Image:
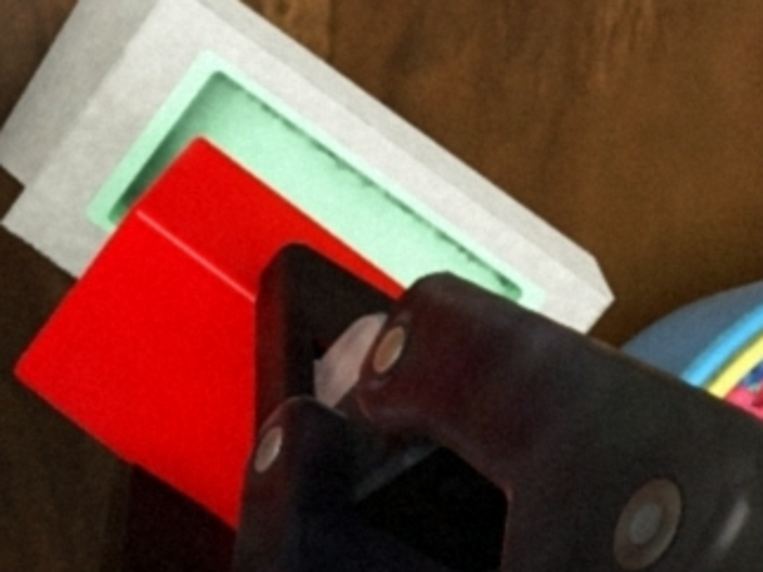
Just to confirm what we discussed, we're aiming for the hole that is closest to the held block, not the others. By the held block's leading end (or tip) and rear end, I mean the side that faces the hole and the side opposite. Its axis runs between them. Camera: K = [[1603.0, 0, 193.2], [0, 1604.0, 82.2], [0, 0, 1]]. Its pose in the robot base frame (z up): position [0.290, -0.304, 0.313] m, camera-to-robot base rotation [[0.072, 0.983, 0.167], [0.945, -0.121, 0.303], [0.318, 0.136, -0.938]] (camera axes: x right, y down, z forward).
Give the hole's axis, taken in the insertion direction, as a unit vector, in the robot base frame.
[0.00, 0.42, -0.91]
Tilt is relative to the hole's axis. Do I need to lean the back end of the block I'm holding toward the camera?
Yes.
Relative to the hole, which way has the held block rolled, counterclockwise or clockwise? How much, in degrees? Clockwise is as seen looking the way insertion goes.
counterclockwise, 1°
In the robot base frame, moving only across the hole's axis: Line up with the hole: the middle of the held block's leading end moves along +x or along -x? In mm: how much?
0.0 mm
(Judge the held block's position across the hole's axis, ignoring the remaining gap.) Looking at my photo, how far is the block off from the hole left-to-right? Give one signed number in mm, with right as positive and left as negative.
+1.9 mm
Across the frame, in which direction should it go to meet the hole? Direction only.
left
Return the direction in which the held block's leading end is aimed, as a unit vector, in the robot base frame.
[-0.08, 0.57, -0.82]
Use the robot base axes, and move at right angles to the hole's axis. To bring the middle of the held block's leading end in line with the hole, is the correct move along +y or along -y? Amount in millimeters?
-y, 1.8 mm
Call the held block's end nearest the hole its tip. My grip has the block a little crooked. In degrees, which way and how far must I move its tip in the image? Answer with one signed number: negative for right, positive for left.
9°
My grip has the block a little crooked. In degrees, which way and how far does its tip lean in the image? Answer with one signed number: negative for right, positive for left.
-9°
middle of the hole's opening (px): [313, 254]
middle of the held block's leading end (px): [317, 342]
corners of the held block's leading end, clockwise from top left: [198, 129], [564, 402], [432, 548], [86, 286]
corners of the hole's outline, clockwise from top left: [215, 66], [526, 291], [408, 436], [104, 218]
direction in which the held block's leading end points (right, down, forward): [0.27, -0.26, 0.93]
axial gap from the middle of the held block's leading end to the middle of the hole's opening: 43.1 mm
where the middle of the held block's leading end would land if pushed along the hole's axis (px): [325, 253]
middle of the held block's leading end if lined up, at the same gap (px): [303, 343]
